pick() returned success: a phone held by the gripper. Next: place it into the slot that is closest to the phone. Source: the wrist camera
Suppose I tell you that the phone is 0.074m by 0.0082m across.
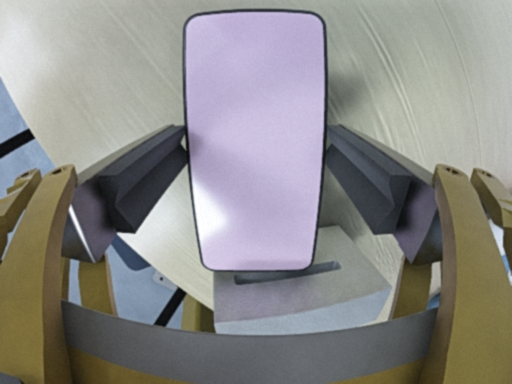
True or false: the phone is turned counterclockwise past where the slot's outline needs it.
False
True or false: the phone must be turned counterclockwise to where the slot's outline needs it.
True
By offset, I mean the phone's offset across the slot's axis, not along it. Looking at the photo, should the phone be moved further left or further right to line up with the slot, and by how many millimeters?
Further right, 22.2 mm
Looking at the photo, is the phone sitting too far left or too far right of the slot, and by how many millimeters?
Too far left, 22.2 mm
